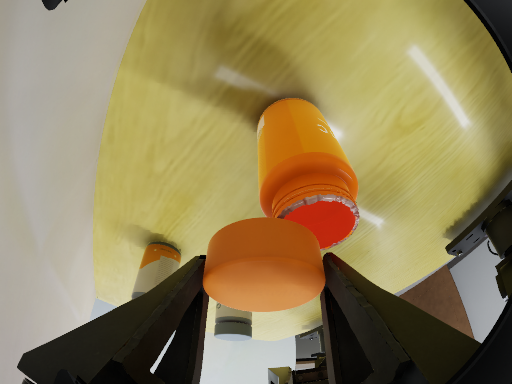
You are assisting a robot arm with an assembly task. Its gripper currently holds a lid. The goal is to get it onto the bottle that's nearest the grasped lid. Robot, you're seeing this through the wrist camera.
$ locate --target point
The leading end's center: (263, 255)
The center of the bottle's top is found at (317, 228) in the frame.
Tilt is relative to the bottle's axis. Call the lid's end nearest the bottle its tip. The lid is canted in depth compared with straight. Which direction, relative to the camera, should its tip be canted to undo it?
Toward the camera
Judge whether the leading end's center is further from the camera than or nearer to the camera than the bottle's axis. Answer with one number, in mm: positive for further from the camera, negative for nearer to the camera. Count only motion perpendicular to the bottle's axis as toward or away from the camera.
4.9
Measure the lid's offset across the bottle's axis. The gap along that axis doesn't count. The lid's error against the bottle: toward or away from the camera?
Away
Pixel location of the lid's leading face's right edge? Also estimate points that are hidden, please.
(319, 248)
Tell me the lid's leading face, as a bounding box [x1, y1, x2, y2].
[207, 217, 319, 281]
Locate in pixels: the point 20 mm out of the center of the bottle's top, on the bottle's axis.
(326, 267)
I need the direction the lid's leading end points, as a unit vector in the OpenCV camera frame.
[0.01, -0.64, 0.77]
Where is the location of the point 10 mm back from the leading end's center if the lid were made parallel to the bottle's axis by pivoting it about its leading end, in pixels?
(264, 274)
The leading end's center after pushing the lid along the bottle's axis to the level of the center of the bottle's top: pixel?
(263, 242)
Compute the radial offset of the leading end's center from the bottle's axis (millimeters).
26.0
